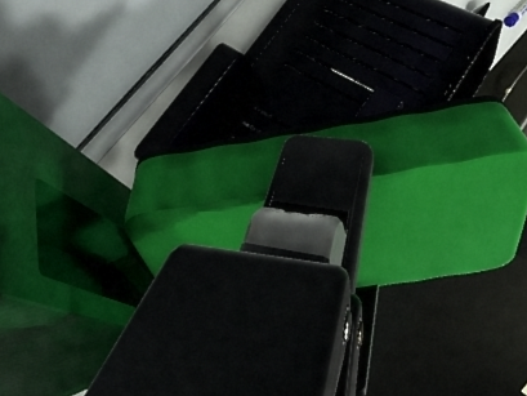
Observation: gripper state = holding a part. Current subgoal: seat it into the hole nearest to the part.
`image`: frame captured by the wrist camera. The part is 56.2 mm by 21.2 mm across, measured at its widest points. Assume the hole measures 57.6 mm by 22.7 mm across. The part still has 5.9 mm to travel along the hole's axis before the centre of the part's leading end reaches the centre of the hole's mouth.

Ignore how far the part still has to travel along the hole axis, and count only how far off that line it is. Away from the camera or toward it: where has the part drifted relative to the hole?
Away from it
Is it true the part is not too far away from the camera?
No
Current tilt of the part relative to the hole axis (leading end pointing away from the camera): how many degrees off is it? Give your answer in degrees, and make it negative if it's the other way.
0
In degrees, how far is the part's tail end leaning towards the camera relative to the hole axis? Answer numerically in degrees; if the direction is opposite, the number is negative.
0
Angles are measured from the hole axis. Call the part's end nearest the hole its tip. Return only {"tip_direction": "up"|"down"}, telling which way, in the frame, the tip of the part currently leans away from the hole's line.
{"tip_direction": "up"}
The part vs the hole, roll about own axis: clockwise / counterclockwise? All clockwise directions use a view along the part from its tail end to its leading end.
Clockwise
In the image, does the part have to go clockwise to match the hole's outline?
No.
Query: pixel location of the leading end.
(155, 242)
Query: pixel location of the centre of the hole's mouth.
(107, 255)
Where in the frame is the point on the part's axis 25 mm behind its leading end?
(240, 228)
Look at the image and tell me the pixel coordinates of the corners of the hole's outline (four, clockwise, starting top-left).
(33, 174), (150, 244), (164, 317), (39, 274)
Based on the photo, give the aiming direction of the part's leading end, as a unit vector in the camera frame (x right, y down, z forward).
[-0.98, 0.17, 0.04]
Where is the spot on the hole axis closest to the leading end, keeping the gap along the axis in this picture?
(128, 246)
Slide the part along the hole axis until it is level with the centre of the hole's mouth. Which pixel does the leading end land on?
(137, 250)
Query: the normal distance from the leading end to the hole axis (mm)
19
